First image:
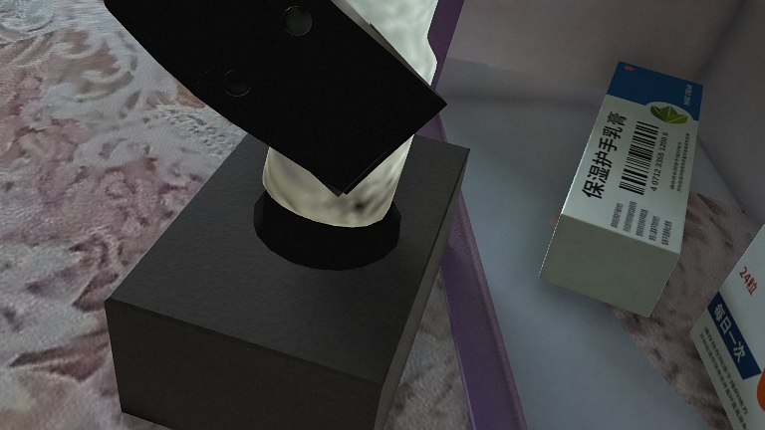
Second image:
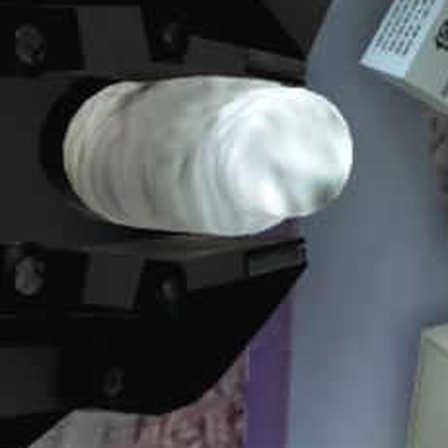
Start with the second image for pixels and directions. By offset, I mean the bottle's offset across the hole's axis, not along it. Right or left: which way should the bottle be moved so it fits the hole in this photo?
right

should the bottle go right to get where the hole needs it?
yes

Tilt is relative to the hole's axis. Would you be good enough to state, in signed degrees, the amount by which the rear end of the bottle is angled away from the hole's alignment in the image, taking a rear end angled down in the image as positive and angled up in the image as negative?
-11.9°

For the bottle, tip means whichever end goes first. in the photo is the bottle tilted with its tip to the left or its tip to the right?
left

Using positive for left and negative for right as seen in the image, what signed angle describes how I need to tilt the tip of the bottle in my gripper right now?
-13.8°
